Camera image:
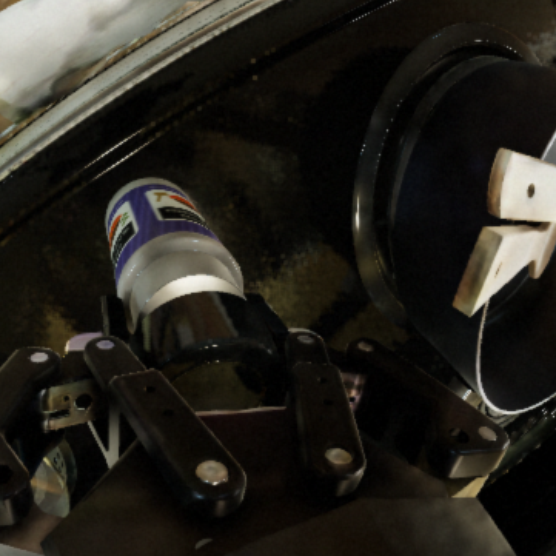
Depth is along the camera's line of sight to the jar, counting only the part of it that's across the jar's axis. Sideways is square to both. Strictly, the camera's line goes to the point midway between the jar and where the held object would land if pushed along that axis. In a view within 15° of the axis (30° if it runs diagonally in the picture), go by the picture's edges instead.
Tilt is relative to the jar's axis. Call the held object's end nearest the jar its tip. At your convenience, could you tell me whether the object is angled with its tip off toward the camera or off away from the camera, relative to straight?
Toward
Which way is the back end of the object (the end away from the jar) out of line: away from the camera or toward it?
Away from the camera
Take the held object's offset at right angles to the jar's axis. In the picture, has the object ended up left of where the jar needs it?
Yes
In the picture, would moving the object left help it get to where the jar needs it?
No
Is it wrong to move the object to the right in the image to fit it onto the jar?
No
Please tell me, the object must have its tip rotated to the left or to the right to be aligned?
To the left.
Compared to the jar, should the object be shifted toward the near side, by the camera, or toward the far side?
Toward the near side, 2.8 mm.
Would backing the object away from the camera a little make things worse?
Yes
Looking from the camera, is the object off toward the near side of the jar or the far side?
Far side
